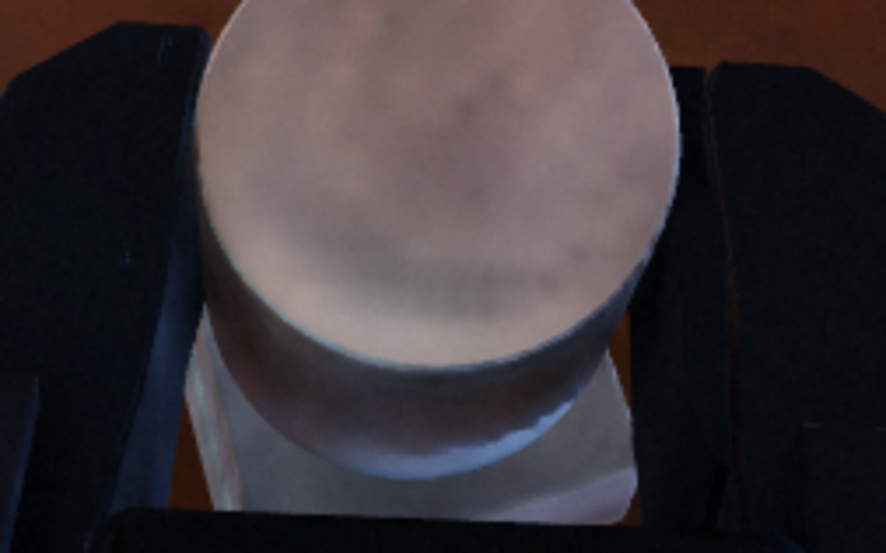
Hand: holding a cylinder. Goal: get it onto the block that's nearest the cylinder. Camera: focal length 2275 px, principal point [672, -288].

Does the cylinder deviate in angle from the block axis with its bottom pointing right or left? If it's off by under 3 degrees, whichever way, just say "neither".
neither

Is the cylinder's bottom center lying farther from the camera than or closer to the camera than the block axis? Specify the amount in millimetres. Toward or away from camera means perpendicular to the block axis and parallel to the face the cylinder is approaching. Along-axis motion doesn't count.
closer, 2 mm

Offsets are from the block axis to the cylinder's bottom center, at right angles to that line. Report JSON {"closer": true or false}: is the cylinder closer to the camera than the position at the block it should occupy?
{"closer": true}

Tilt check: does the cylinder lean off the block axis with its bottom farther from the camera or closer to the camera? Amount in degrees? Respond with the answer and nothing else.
farther, 5 degrees

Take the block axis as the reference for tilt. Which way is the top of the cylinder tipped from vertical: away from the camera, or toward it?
toward
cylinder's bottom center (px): [415, 268]
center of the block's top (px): [408, 349]
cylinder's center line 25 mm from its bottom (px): [436, 150]
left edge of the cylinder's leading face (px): [207, 249]
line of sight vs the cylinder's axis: 17 degrees
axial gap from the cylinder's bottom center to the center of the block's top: 22 mm
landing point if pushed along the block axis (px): [404, 373]
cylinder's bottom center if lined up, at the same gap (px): [420, 242]
